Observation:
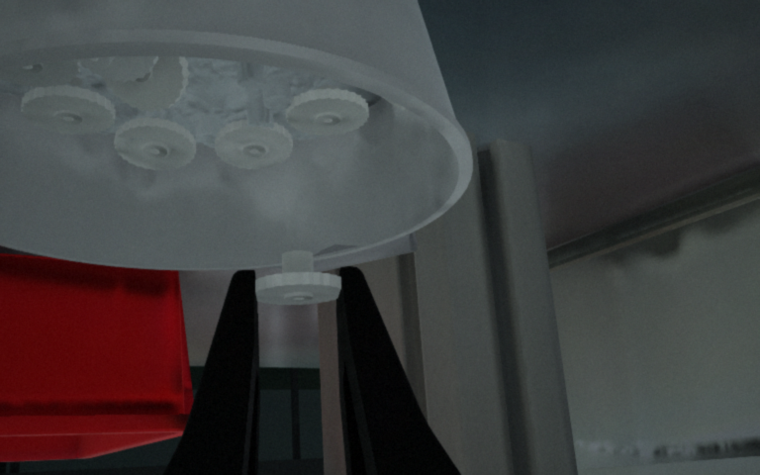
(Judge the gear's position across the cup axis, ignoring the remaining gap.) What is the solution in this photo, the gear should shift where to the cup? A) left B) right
A
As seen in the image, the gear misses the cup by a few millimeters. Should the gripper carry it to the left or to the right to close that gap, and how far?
To the left, 16.8 mm
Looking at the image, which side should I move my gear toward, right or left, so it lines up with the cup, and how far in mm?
Left, 16.8 mm
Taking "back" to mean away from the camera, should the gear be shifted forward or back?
forward
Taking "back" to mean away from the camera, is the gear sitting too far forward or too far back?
too far back
